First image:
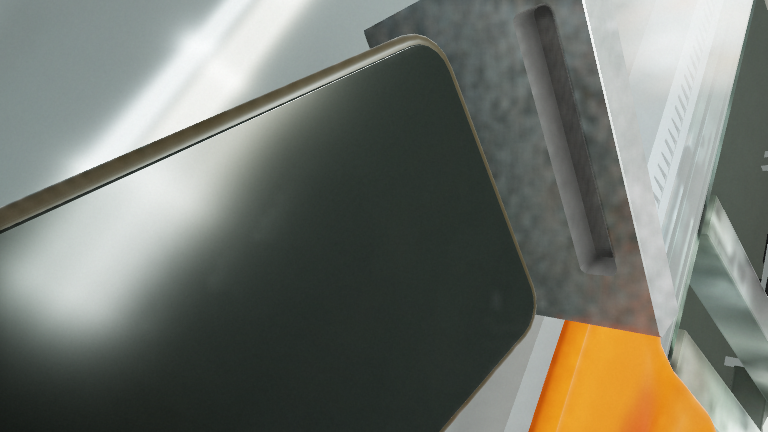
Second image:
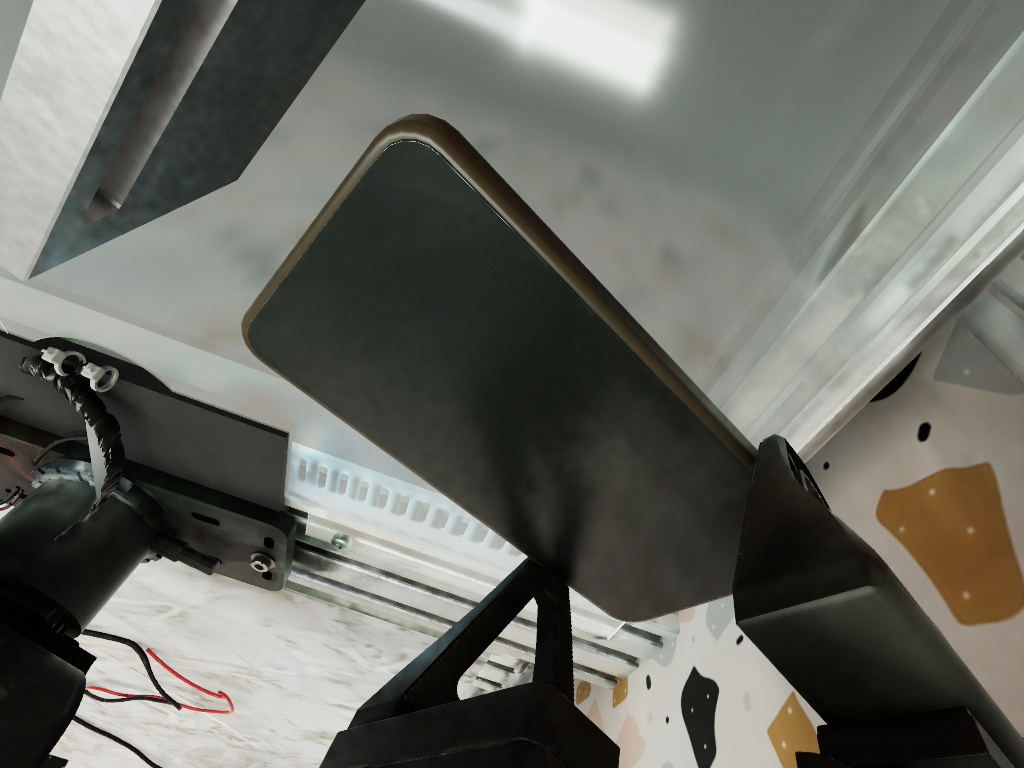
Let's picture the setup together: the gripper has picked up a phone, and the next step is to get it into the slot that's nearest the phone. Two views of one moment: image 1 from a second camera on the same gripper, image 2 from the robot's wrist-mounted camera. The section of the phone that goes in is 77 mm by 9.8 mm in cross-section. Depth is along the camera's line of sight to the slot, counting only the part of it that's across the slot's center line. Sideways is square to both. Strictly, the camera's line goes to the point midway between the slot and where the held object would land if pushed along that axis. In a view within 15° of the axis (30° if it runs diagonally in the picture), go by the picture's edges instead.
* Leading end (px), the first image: (483, 184)
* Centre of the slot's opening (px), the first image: (567, 152)
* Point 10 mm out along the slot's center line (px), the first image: (549, 166)
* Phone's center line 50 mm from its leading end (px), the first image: (326, 306)
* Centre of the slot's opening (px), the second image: (171, 86)
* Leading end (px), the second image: (307, 230)
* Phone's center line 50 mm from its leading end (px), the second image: (475, 375)
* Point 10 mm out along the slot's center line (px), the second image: (218, 131)
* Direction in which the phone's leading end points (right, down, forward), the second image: [-0.70, -0.62, -0.34]
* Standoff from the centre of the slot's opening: 32 mm
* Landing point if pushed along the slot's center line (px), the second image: (173, 102)
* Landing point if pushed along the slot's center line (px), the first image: (551, 138)
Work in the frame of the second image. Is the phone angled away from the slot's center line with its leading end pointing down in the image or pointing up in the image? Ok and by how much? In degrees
Down, 3 deg
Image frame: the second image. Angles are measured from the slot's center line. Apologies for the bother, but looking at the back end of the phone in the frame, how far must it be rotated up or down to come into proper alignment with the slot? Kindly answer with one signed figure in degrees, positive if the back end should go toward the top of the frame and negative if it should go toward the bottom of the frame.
-3°
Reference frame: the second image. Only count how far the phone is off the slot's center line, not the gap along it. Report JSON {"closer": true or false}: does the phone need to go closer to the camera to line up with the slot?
{"closer": true}
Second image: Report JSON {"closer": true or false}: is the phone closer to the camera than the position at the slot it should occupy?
{"closer": false}
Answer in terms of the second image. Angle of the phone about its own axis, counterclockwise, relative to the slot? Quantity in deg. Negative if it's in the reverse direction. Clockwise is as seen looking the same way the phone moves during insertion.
+1
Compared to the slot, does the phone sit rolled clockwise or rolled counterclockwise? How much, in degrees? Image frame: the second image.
Counterclockwise, 1 deg
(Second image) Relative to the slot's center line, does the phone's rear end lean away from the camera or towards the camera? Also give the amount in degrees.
Towards, 1 deg
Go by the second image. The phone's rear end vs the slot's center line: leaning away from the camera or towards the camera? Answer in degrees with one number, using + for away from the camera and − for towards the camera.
-1
